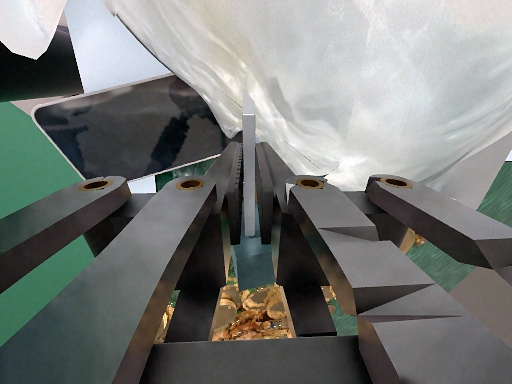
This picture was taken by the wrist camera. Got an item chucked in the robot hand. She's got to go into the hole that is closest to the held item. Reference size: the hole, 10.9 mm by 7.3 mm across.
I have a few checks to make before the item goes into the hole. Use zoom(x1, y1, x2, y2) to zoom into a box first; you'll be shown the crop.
zoom(200, 170, 300, 270)
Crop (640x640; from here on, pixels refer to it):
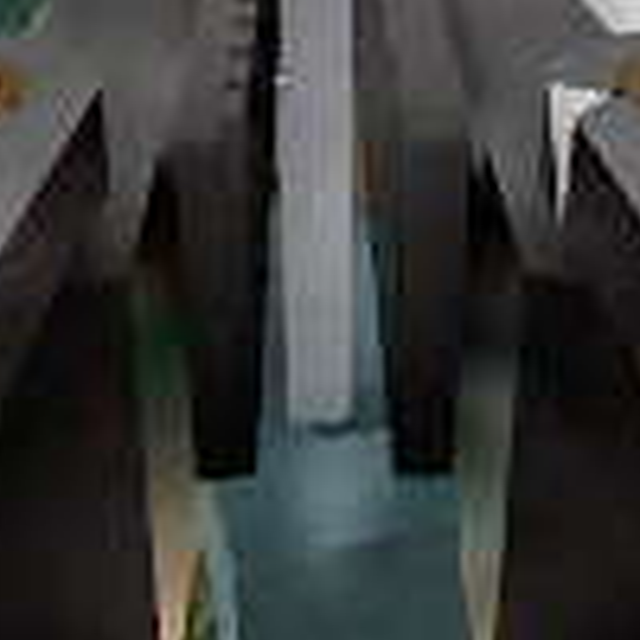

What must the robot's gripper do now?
Tilt the item's tail end 4° closer to the camera, pivoting on its leading end. Twist it 12° counterclockwise, as seen from its tail end. Shift the item 4.0 mm right and 2.1 mm farther from the camera. Then slide it straight in.

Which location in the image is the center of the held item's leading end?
(318, 413)

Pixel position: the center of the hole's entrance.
(352, 411)

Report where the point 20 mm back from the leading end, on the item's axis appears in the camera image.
(317, 269)

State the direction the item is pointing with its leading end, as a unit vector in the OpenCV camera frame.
[-0.01, 0.89, 0.45]

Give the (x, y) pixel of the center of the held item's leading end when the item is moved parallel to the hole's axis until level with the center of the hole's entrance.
(318, 424)

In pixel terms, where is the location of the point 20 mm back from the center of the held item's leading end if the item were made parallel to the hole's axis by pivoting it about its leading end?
(315, 277)
